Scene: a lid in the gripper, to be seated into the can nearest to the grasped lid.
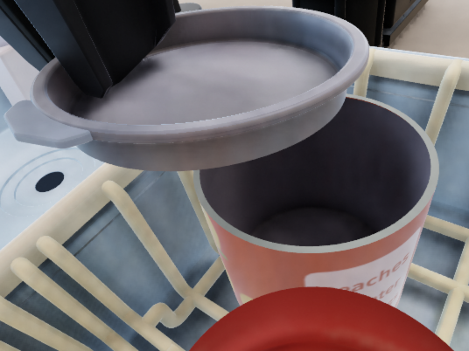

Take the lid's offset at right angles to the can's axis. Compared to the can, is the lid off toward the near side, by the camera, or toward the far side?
Toward the near side, 4.1 mm.

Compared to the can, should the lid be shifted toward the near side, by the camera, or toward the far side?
Toward the far side, 4.1 mm.

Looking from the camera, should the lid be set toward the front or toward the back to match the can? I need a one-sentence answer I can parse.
It should be set toward the back.

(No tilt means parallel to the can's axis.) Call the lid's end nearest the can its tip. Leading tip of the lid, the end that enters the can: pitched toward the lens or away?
Toward the lens

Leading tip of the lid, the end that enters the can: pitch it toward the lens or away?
Away

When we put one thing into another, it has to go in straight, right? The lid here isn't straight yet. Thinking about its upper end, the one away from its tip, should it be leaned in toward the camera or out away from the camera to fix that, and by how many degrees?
In toward the camera, 5.4 degrees.

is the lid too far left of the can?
yes

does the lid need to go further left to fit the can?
no

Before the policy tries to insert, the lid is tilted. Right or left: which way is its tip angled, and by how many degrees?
Left, 3.9 degrees

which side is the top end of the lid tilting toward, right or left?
right
